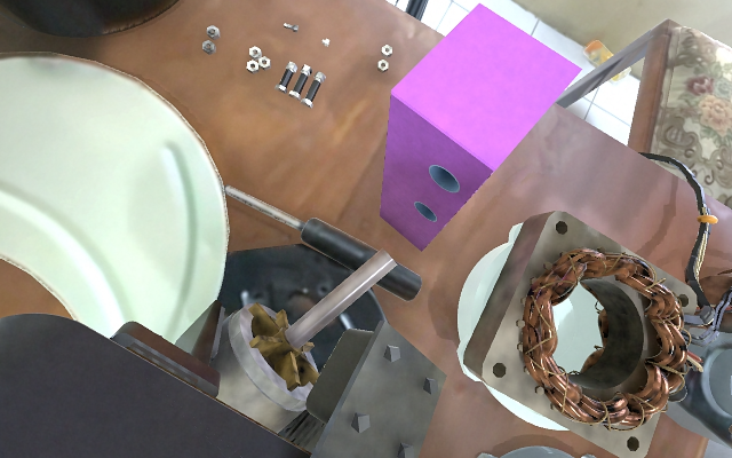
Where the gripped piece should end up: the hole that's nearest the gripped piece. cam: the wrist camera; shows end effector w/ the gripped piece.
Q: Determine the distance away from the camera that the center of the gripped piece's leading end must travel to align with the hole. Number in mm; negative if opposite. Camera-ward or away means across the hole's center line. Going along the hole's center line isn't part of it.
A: -5.1
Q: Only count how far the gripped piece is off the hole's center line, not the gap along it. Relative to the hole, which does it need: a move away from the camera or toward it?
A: toward
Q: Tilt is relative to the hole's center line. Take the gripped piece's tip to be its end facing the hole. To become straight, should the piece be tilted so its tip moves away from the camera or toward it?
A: It should be tilted so its tip moves away from the camera.
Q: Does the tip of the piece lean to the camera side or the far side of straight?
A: It leans to the camera side, by 8°.
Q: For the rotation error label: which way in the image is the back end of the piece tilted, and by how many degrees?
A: Left, 8°
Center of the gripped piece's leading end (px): [390, 256]
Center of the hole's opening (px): [425, 211]
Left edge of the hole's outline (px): [415, 203]
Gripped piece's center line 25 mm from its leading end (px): [347, 292]
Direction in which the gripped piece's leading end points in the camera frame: [0.76, -0.65, 0.01]
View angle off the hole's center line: 71°
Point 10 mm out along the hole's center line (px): [411, 227]
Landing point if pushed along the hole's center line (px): [425, 216]
